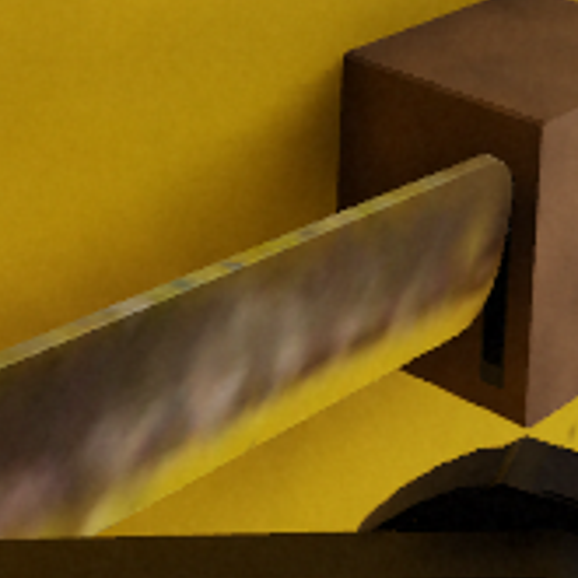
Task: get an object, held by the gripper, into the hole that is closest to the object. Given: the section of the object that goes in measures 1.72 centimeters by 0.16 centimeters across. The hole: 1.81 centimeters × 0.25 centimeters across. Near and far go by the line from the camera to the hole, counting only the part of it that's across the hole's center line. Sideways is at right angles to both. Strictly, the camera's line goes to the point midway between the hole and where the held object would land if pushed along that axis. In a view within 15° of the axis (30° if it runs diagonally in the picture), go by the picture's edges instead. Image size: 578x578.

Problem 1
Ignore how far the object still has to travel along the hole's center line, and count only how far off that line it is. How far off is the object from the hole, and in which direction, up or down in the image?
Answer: 3.9 mm up

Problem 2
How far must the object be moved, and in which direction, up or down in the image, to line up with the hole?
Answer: 3.9 mm down

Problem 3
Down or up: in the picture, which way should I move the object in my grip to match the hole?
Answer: down

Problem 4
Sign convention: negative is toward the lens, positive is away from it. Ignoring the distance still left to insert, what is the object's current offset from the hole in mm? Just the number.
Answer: -4.4

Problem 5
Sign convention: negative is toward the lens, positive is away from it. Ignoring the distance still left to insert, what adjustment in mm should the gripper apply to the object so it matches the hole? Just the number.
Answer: 4.4

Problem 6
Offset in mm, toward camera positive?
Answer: 4.4 mm

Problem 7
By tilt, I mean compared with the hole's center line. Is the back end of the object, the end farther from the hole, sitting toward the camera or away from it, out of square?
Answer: Toward the camera

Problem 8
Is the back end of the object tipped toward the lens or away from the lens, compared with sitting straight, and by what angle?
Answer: Toward the lens, 12°

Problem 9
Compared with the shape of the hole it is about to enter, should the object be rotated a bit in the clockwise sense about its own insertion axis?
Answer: No

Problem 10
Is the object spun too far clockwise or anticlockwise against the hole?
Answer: clockwise

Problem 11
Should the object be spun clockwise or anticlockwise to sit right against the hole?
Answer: anticlockwise
